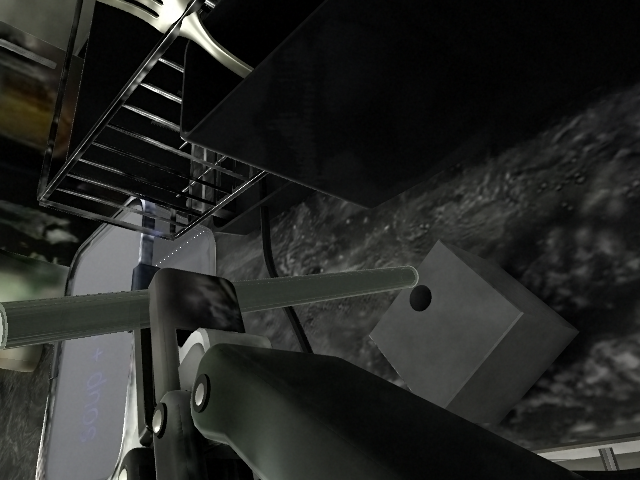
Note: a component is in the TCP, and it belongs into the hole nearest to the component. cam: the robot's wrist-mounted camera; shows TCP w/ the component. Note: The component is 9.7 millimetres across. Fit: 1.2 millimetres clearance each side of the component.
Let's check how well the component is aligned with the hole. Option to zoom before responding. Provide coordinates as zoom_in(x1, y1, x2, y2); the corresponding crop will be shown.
zoom_in(330, 230, 460, 360)
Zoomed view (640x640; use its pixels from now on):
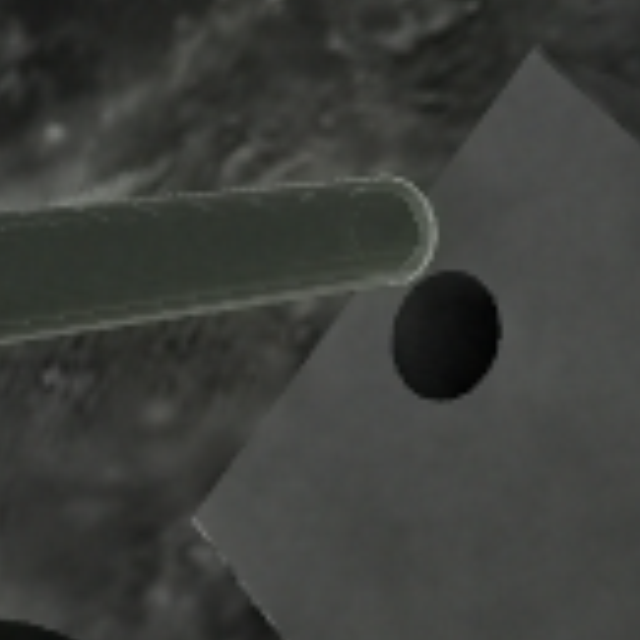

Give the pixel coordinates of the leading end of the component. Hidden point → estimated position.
(388, 230)

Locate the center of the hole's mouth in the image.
(445, 335)

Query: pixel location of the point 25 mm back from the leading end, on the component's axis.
(230, 249)

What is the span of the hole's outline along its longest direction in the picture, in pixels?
132

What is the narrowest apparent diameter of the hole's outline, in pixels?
106

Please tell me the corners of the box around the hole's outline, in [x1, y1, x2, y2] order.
[391, 270, 500, 401]

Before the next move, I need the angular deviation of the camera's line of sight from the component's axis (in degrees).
31

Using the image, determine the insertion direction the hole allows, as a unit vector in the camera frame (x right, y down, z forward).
[0.73, 0.25, 0.64]

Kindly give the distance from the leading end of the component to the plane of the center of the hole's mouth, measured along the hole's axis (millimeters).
11

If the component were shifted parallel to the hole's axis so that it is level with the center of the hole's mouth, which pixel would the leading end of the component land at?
(459, 254)

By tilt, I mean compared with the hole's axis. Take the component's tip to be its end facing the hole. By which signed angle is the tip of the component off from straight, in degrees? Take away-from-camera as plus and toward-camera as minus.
+11°

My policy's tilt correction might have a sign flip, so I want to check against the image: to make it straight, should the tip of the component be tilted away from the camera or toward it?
The tip should be tilted toward the camera.

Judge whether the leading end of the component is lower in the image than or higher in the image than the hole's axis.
Higher

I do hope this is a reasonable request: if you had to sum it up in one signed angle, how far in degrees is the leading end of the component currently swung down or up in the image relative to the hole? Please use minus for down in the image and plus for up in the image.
+13°
